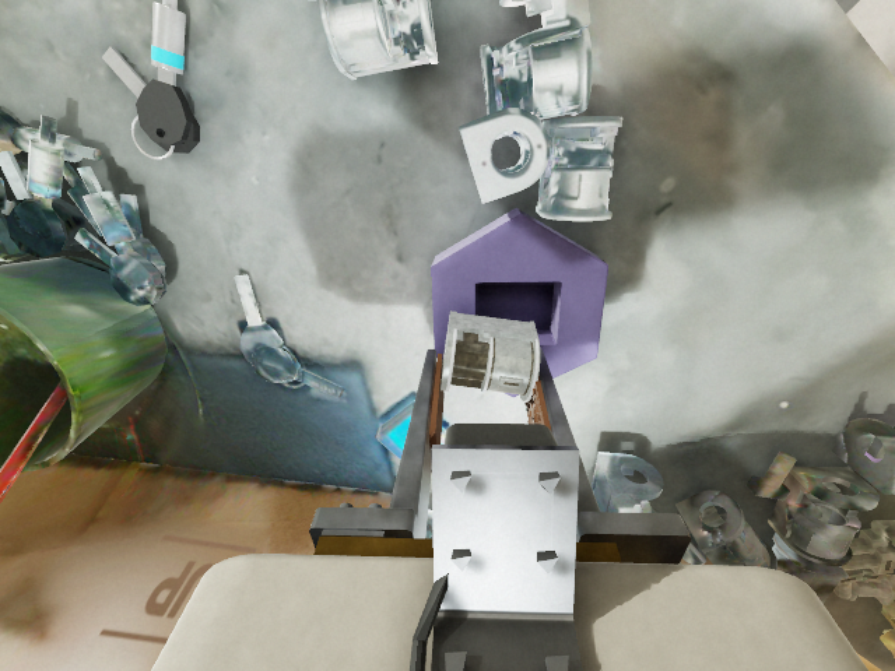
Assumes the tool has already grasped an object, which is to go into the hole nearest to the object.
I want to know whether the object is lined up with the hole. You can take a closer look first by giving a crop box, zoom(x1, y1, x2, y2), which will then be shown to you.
zoom(410, 210, 680, 480)
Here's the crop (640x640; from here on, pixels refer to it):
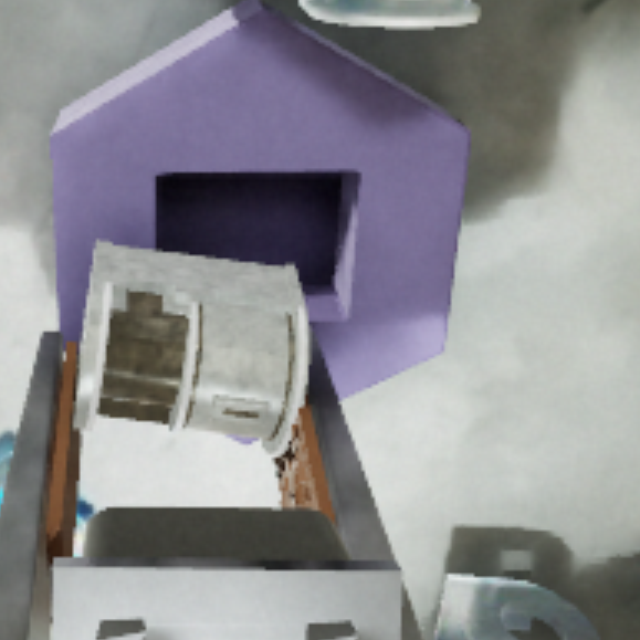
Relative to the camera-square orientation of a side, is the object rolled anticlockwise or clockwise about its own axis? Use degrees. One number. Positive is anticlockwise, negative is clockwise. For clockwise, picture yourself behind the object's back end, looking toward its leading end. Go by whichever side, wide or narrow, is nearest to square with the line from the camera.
-13
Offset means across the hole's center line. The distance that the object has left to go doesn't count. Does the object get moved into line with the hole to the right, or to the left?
right
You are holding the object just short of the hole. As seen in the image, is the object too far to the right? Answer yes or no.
No
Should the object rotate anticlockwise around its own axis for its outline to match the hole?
Yes
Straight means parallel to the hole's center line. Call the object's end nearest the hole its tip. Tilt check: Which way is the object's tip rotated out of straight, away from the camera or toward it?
The tip is rotated 9° toward the camera.
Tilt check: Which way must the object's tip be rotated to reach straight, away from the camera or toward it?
The tip must be rotated 9° away from the camera.
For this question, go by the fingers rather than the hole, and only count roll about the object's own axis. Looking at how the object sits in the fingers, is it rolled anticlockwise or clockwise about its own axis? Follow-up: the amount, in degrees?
Clockwise, 9 degrees
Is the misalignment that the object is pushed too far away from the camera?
Yes
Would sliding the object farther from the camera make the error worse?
Yes
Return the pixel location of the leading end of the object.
(182, 316)
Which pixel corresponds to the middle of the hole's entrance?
(253, 248)
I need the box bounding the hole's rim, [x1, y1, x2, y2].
[154, 170, 361, 320]
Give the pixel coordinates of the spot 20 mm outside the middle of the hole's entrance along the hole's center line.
(264, 287)
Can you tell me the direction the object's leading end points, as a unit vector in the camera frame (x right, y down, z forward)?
[0.05, -0.53, 0.85]
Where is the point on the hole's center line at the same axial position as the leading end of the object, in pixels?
(256, 259)
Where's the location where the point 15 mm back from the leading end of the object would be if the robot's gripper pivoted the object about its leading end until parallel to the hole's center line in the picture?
(184, 350)
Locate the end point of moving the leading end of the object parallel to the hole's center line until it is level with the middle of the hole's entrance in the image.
(181, 304)
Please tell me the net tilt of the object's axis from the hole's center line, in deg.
9 degrees
